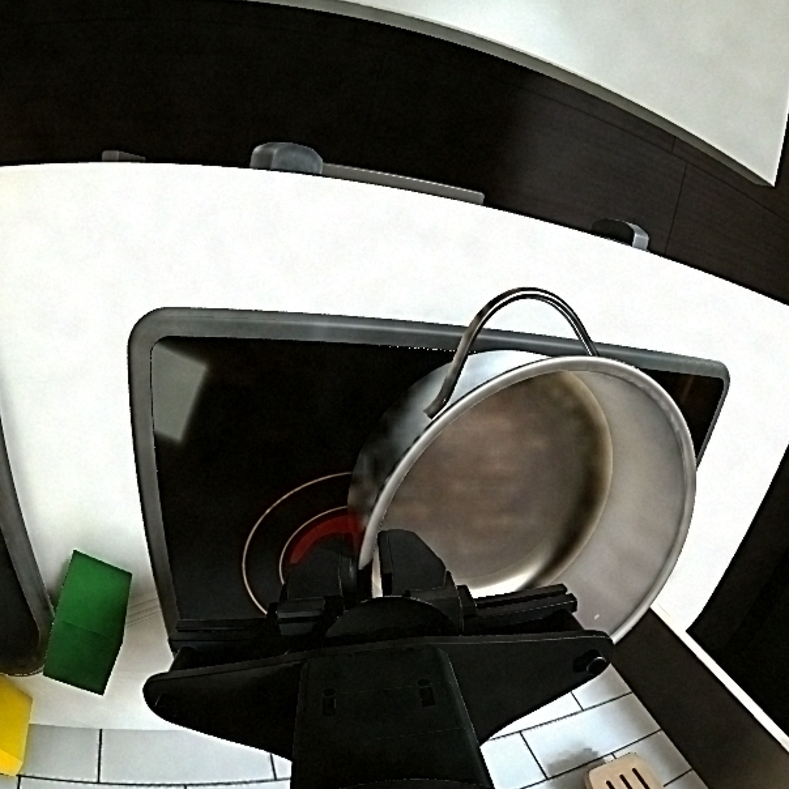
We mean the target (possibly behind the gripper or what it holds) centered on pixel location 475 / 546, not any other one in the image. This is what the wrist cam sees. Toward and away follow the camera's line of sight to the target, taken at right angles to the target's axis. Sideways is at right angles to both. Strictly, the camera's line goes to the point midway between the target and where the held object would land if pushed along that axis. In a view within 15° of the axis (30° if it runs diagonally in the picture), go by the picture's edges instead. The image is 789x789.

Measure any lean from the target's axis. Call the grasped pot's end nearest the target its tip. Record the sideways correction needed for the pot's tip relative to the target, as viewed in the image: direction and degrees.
Right, 5°
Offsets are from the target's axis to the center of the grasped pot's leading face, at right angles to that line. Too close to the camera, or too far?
Too close.
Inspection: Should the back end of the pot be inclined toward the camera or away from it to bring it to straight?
The back end should be inclined 9° away from the camera.
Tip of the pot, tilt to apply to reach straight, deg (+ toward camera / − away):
9°
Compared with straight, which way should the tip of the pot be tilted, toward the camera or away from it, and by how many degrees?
Toward the camera, 9°
